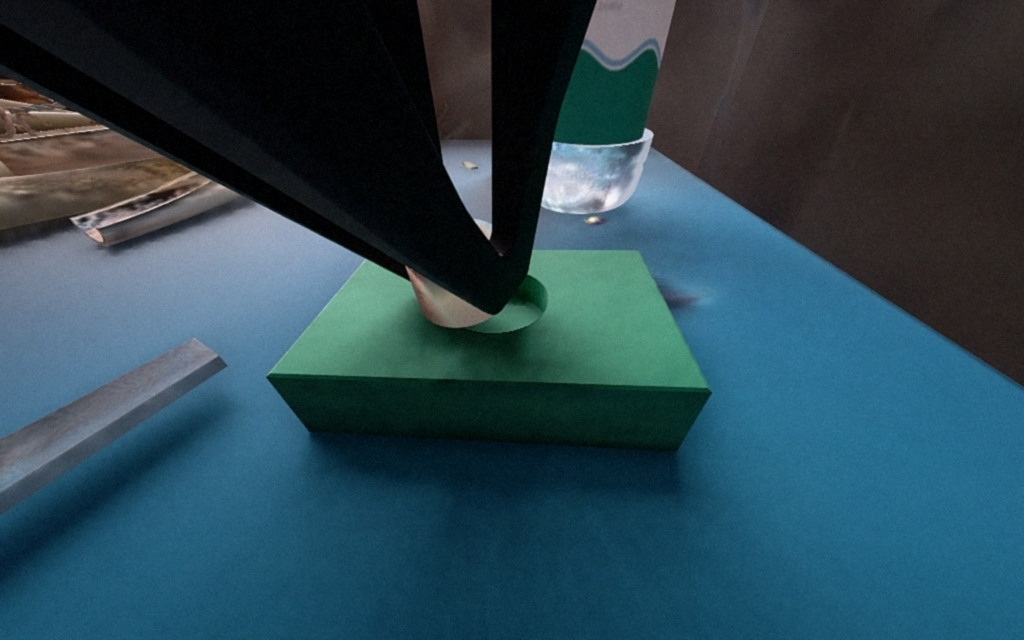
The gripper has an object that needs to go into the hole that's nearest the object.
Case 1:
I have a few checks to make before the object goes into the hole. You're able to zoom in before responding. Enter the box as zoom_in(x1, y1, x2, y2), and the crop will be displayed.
zoom_in(320, 160, 650, 490)
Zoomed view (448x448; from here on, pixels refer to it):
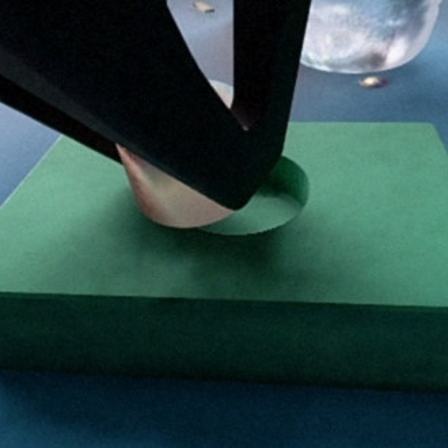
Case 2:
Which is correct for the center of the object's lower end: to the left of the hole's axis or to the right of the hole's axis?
left
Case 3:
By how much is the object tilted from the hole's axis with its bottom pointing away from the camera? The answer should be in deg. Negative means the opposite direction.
4
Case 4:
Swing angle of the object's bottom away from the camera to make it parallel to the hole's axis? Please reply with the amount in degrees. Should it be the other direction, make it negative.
-4
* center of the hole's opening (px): (238, 185)
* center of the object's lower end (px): (194, 185)
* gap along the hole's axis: 1.1 mm
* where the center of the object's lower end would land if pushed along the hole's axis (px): (194, 190)
